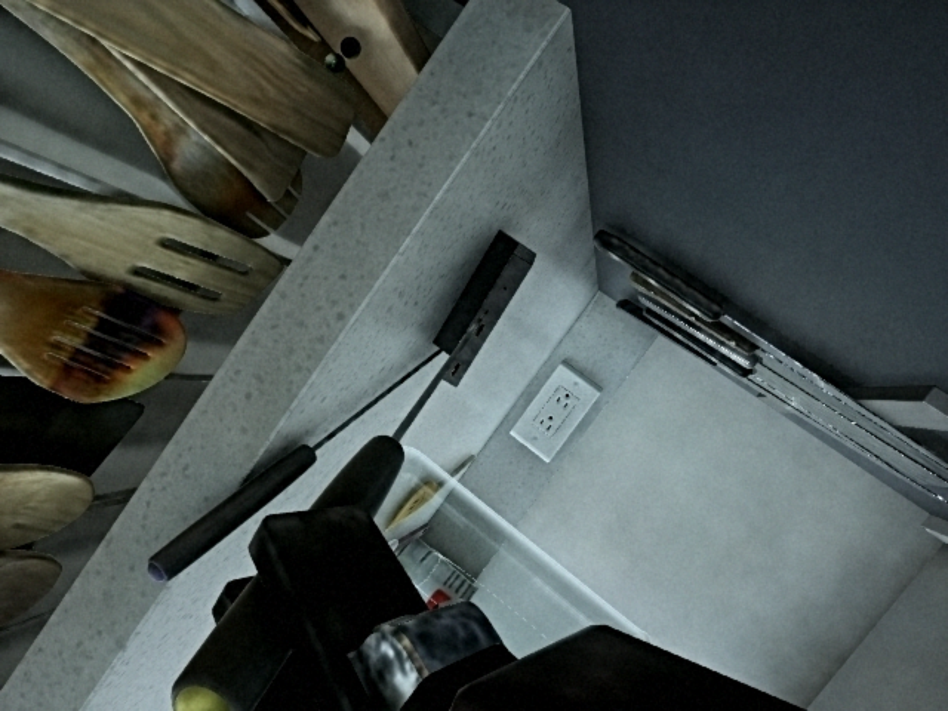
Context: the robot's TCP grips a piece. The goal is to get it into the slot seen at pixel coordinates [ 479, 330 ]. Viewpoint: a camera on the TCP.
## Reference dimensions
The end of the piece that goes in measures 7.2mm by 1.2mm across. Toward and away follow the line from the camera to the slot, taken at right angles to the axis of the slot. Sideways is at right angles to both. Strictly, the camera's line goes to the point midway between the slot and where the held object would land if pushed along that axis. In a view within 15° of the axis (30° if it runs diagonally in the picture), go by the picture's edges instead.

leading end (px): [483, 314]
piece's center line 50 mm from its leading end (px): [462, 343]
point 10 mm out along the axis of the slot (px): [476, 335]
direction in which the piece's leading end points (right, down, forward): [0.18, -0.30, 0.94]
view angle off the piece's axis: 17°
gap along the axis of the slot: 6.5 mm
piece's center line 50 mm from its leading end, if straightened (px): [466, 344]
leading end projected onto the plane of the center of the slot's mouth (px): [485, 311]

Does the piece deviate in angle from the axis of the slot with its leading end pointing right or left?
right

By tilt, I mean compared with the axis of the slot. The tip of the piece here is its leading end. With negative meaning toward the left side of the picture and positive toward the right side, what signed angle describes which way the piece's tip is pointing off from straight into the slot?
+2°

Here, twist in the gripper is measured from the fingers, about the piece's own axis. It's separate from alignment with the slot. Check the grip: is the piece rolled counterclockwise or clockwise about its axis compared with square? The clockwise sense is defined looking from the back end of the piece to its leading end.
clockwise

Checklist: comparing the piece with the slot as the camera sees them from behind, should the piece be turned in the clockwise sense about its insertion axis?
No

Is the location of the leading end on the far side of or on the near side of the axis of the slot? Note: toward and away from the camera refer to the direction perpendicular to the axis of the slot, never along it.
near side

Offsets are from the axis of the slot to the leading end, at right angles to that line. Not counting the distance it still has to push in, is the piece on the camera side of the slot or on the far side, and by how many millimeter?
On the camera side, 10.0 mm.
